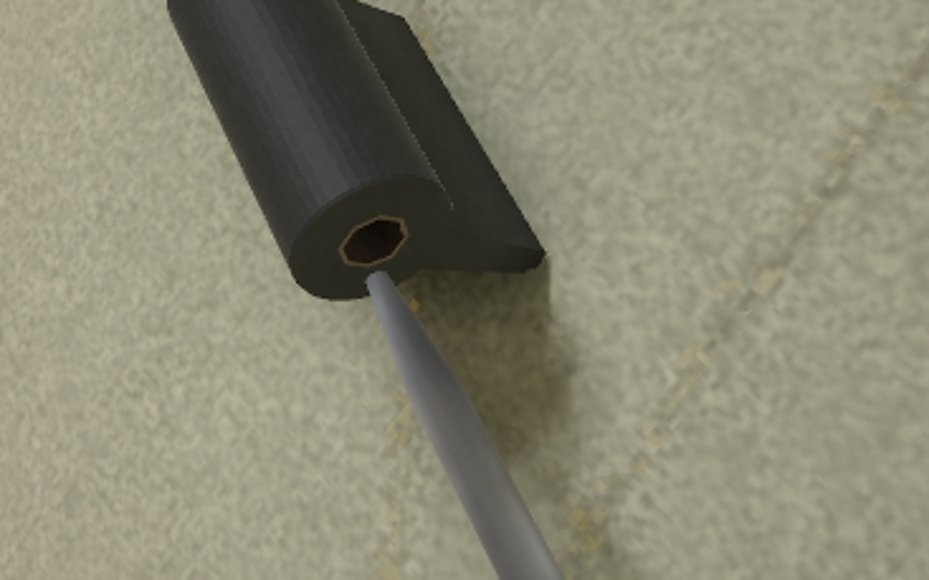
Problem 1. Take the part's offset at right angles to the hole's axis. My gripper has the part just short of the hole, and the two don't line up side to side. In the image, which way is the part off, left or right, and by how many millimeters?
Left, 2 mm
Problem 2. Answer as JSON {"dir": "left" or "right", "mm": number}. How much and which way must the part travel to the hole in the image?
{"dir": "right", "mm": 2}
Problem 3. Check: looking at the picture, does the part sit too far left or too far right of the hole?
Too far left
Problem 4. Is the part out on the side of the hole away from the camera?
No
